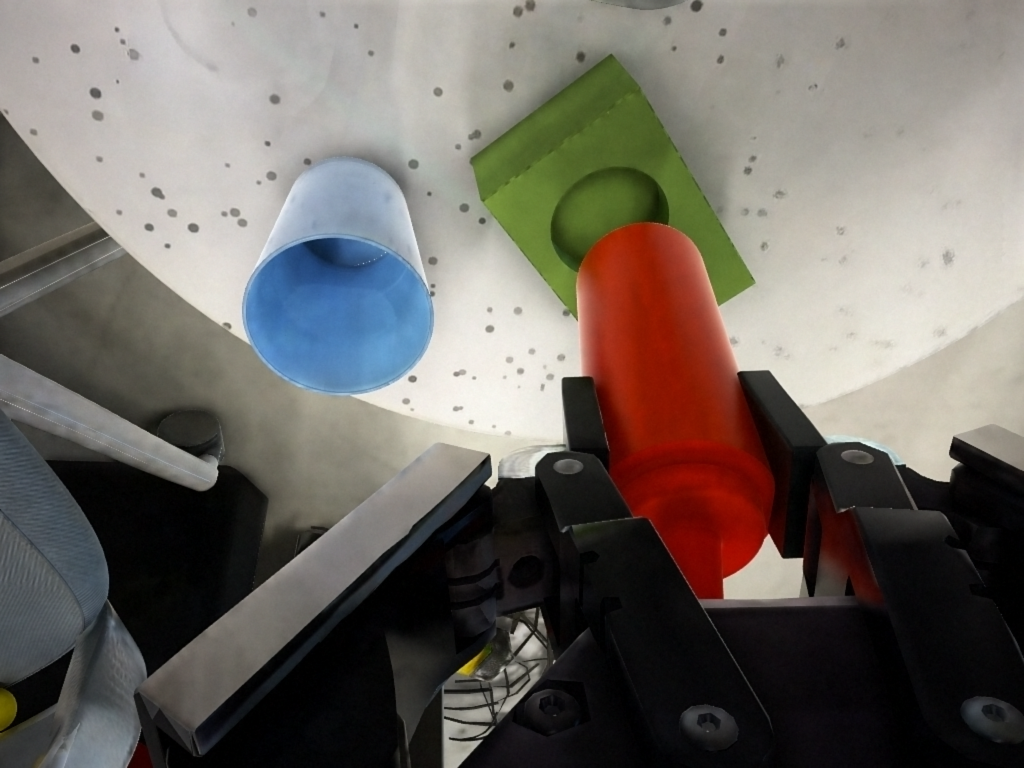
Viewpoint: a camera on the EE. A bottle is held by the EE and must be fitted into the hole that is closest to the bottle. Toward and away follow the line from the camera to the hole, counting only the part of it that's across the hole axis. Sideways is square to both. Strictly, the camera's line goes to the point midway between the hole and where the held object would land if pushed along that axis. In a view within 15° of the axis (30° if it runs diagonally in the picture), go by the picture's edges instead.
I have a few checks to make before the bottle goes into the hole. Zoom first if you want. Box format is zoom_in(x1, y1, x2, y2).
zoom_in(360, 10, 990, 640)
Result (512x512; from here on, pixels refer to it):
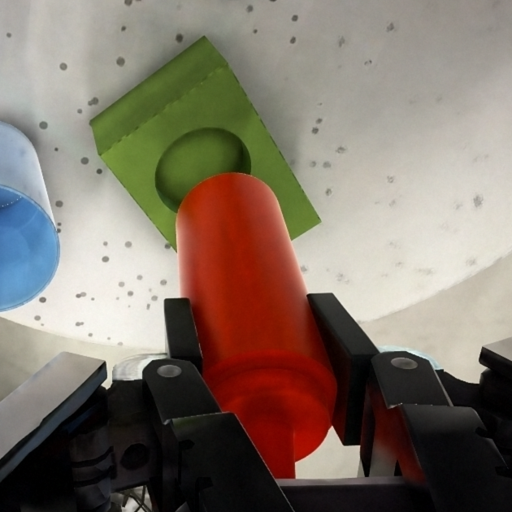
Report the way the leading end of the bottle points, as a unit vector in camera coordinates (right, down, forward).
[-0.02, -0.57, 0.82]
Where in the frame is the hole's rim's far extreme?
(222, 211)
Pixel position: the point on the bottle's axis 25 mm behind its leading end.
(239, 257)
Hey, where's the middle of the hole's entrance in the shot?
(203, 174)
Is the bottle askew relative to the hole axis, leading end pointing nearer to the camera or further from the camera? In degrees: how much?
Further, 4°
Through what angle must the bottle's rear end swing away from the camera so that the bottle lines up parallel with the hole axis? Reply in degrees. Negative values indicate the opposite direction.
4
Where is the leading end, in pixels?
(227, 218)
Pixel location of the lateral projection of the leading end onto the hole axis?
(223, 212)
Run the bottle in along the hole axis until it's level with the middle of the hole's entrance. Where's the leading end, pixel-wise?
(206, 180)
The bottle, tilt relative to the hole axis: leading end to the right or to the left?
Right
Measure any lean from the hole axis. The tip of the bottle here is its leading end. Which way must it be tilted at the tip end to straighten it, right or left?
left
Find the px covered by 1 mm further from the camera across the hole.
2.4
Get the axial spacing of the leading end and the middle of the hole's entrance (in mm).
29 mm
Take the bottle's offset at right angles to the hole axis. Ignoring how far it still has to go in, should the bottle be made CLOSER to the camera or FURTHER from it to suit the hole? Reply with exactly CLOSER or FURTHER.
CLOSER
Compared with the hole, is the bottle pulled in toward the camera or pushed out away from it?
Pushed out
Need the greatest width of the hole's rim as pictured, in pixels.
100 px
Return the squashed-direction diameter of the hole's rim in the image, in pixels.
85 px
